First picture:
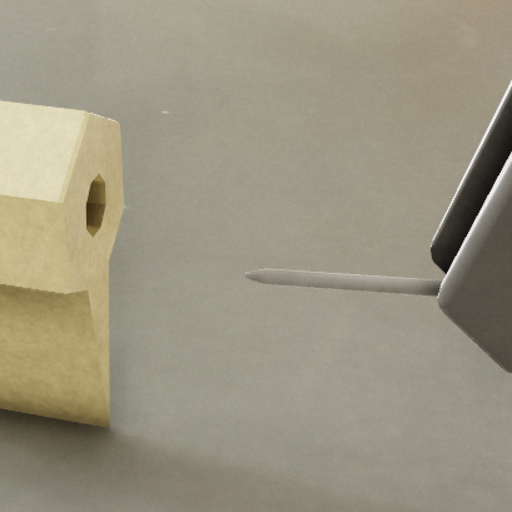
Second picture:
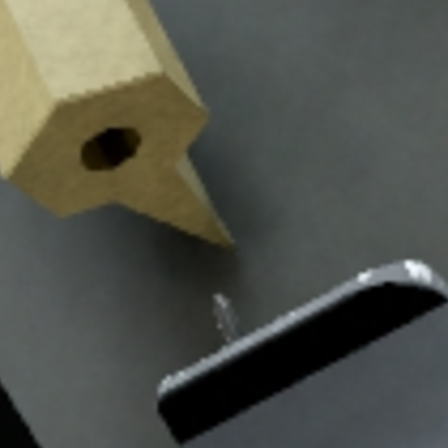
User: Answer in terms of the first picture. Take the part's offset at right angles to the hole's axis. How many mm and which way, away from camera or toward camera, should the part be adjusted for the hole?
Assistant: 5.9 mm toward the camera.
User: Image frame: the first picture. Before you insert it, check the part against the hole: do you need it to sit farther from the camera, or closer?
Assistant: Closer
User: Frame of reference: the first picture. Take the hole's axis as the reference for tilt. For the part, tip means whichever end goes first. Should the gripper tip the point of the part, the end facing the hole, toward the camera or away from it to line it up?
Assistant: Toward the camera
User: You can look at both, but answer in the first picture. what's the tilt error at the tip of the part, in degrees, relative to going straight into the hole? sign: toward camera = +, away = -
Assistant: -4°
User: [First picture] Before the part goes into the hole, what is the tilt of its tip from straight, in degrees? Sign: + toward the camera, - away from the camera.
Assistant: -4°
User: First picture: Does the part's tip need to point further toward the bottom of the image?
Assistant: No
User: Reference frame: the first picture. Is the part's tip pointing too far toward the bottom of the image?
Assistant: Yes
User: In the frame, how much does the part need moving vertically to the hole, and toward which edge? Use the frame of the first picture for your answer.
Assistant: 6.3 mm, toward the top edge
